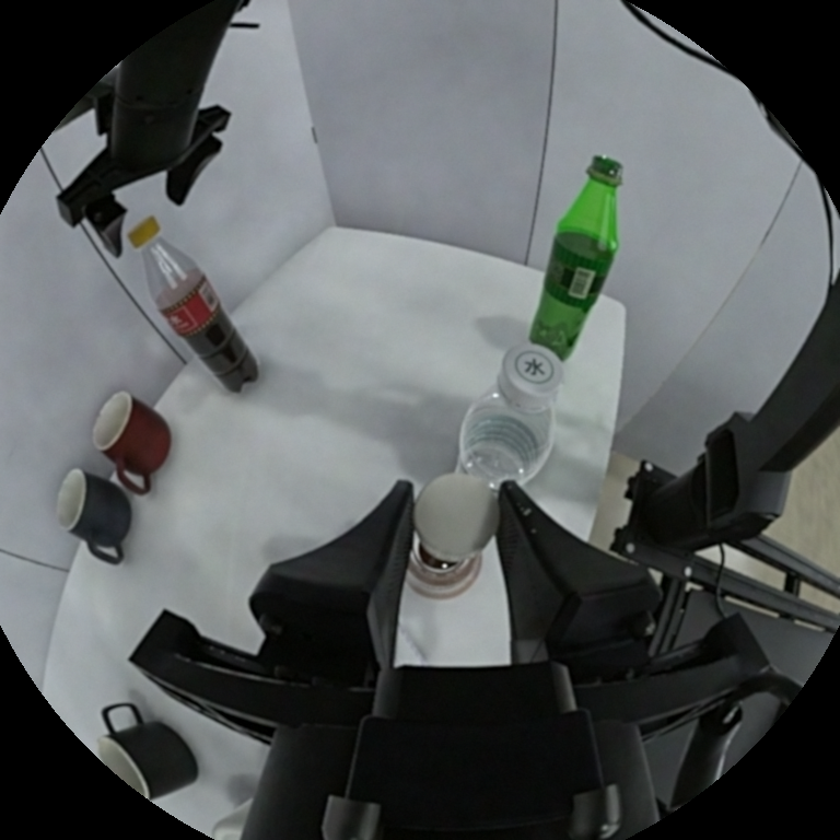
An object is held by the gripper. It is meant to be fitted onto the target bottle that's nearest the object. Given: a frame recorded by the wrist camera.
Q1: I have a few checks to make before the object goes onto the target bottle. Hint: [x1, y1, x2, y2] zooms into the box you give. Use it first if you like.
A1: [350, 430, 520, 600]
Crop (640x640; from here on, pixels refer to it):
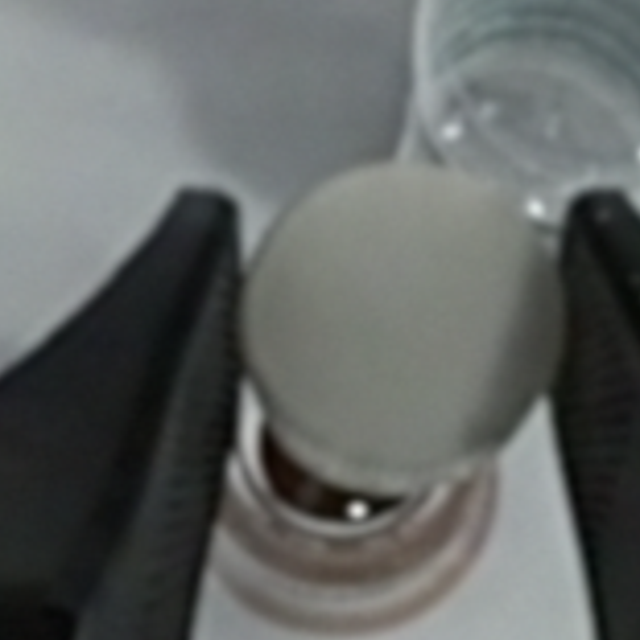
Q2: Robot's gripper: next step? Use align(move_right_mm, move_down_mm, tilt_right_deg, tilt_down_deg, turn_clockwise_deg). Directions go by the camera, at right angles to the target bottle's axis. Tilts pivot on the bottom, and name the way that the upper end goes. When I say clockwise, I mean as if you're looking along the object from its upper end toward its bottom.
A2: align(-5.7, 8.4, 1, 4, 0)
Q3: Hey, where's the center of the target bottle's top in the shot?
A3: (343, 429)
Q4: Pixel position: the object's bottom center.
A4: (396, 347)
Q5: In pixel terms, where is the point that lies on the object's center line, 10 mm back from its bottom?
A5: (400, 322)
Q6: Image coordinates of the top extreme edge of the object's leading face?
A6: (391, 209)
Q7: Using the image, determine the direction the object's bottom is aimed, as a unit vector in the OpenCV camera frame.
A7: [0.06, 0.53, 0.84]
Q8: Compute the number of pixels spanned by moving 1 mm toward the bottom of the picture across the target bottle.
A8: 9.2
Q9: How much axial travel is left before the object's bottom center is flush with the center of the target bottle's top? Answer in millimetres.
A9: Hard to tell from nearly end-on: probably 0 to 8 mm. A side view would settle it.
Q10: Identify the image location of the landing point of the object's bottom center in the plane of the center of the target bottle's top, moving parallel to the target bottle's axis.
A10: (395, 351)
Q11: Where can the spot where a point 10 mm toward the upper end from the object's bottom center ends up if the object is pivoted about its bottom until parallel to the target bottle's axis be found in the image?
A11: (401, 329)
